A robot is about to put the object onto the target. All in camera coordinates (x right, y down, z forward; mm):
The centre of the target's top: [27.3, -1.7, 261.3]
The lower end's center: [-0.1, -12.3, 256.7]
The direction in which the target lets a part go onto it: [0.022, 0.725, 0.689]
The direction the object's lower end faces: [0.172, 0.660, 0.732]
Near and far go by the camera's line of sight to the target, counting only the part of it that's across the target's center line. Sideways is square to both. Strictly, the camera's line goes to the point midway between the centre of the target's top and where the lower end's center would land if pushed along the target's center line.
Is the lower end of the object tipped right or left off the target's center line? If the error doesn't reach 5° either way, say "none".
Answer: right

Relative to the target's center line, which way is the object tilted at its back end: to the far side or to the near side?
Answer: near side

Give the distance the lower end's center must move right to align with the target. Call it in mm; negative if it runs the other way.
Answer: 27.3

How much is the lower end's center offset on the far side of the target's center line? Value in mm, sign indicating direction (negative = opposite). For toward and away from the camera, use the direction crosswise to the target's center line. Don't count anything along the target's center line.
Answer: 2.6
